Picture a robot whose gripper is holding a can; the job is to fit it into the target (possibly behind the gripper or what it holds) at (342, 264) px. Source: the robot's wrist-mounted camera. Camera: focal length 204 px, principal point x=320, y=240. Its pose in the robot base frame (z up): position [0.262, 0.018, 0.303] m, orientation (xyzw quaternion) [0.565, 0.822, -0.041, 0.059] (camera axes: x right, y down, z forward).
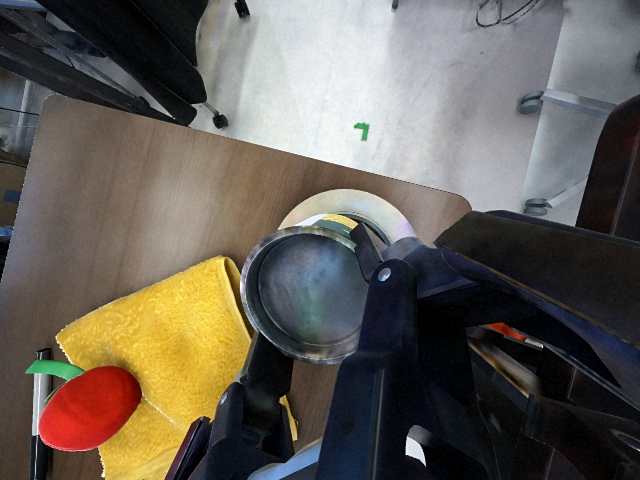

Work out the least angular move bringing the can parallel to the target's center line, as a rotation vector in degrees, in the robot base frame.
[1, -14, 0]
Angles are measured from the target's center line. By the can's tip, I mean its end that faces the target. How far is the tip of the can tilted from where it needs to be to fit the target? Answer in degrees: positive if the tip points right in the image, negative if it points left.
+4°
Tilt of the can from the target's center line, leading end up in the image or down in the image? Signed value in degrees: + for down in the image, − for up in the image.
-14
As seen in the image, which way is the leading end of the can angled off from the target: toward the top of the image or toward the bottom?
top
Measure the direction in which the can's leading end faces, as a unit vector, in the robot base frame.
[-0.25, -0.02, -0.97]
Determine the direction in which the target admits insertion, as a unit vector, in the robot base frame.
[0.00, 0.00, -1.00]
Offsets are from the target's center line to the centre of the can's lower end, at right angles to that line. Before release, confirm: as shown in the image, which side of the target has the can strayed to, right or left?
Left
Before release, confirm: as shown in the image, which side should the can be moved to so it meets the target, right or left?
Right
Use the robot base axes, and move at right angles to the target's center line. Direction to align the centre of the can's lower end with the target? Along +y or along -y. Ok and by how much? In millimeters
9.8 mm +y
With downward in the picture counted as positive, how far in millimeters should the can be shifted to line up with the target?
+5.1 mm
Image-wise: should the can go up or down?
Down
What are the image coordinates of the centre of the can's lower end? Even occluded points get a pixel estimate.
x=329, y=259
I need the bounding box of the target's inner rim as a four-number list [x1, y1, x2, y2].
[292, 213, 395, 316]
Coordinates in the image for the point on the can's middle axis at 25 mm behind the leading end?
x=322, y=273
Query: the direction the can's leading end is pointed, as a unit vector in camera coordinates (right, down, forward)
[0.20, -0.24, 0.95]
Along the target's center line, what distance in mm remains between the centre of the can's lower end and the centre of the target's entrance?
Can't tell exactly from nearly end-on: probably 0 to 15 mm. A look from the side would help.
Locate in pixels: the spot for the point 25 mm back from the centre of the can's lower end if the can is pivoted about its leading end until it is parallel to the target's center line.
x=325, y=263
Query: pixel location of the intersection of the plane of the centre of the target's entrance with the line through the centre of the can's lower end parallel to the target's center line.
x=330, y=257
